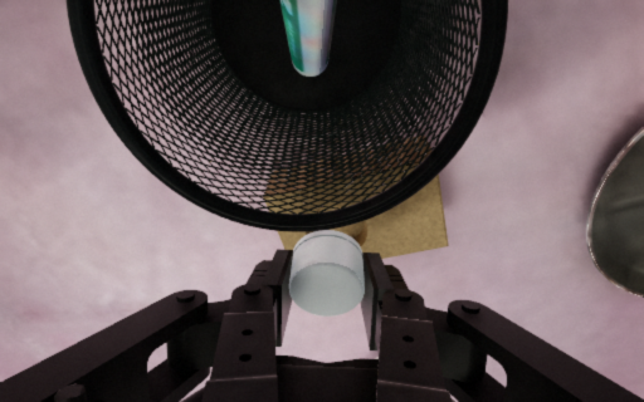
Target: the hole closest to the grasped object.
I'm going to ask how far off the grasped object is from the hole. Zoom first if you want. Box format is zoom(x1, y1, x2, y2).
zoom(190, 140, 390, 340)
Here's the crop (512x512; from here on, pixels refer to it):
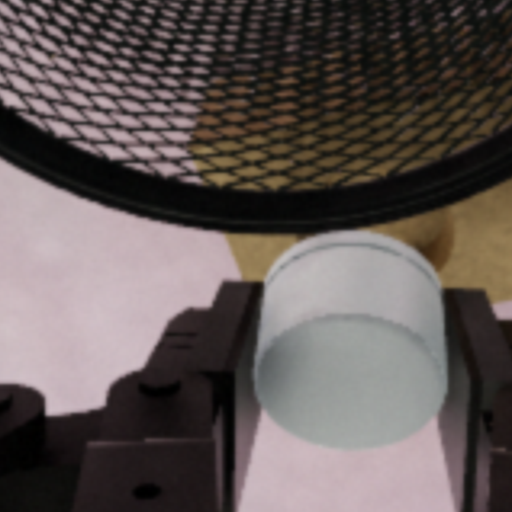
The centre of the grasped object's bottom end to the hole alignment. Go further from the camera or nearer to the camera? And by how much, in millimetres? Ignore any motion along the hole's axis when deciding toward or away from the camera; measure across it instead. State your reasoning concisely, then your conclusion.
Leading end at (352, 300), hole at (375, 235)
Gap along the axis ≈ 26.7 mm
Pushed straight in, it lands at (355, 210)
Its miss has a component of 25.3 px nearer to the camera
Scale that way ≈ 4.31 px/mm
Offset = 25.3 / 4.31 = 5.9 mm
=> 5.9 mm further
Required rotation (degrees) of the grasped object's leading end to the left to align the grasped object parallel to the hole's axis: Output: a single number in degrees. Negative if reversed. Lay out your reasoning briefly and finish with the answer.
Leading end at (352, 300)
10 mm back along its center line: (351, 343)
If it were straight, that would be at (351, 342)
The difference has a component of 0.1 px to the right
At about 6.44 px/mm, that's 0.1 / 6.44 = 0.0 mm
Its tail end leans asin(0.0 / 10) = 0° that way
=> 0
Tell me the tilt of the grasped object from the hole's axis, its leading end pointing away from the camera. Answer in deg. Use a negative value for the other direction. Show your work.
Leading end at (352, 300)
10 mm back along its center line: (351, 343)
If it were straight, that would be at (351, 342)
The difference has a component of 1.8 px further from the camera
At about 4.84 px/mm, that's 1.8 / 4.84 = 0.4 mm
Its tail end leans asin(0.4 / 10) = 2° that way, so its leading end points nearer to the camera
=> -2
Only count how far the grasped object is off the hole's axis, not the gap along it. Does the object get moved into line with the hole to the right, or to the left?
right
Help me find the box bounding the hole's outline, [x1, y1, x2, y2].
[296, 168, 455, 297]
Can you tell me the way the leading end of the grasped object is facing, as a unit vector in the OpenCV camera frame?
[0.03, -0.55, 0.84]
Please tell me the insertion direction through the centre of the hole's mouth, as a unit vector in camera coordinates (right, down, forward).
[0.03, -0.51, 0.86]
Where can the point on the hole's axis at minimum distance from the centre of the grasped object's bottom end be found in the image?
(375, 328)
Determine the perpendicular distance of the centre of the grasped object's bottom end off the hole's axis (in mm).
7.0
